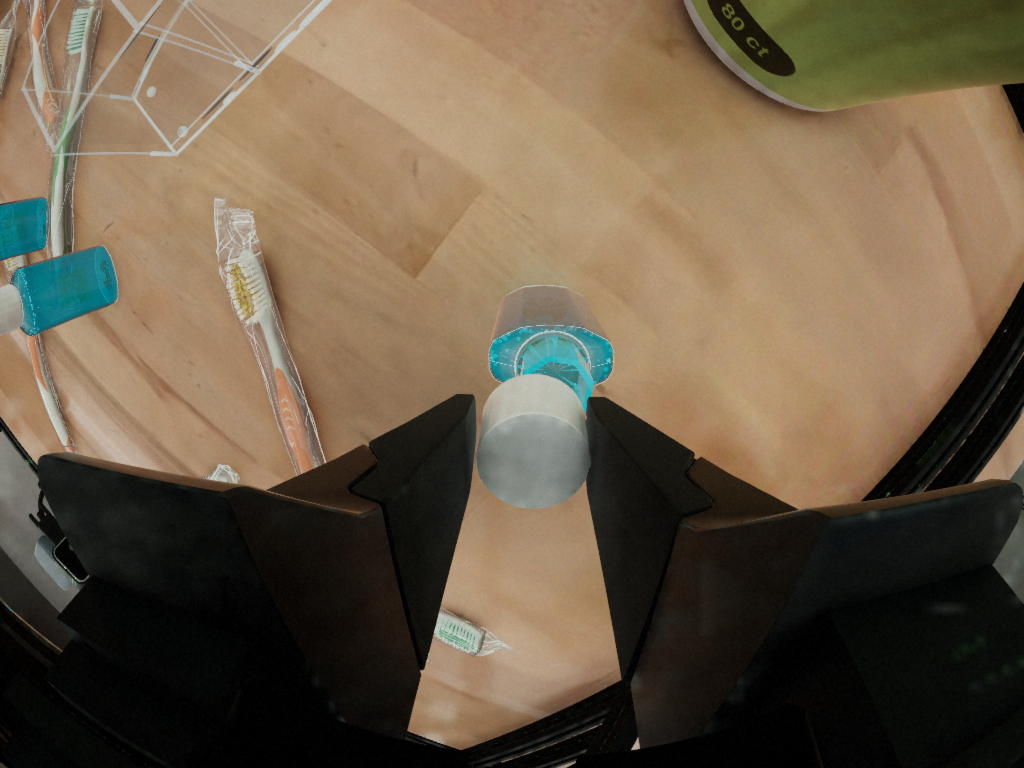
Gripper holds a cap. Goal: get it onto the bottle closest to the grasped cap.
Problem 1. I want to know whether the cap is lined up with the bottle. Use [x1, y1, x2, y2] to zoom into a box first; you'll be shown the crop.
[460, 310, 650, 500]
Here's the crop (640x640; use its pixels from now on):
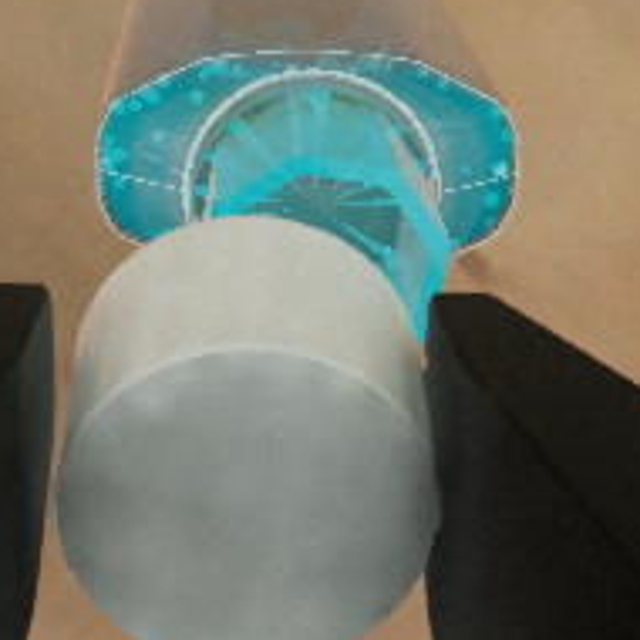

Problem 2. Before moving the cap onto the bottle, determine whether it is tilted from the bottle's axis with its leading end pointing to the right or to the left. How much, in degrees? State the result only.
0°

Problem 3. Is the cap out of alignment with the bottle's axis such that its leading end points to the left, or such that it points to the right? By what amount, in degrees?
0°

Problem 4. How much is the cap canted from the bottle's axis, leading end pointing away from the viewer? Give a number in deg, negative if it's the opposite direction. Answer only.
0

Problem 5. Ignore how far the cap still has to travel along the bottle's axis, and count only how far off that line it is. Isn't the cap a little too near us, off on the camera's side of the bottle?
No

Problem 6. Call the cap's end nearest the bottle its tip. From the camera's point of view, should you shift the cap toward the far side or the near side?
The near side
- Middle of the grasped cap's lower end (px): (247, 373)
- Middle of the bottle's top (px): (324, 273)
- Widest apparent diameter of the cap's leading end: 344 px
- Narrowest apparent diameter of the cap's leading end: 305 px
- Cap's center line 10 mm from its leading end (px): (247, 449)
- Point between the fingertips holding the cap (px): (250, 383)
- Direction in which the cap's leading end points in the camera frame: [0.04, -0.38, 0.92]
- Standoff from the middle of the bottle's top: 6.4 mm
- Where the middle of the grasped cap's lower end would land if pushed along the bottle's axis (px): (246, 332)
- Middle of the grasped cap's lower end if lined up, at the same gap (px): (329, 311)
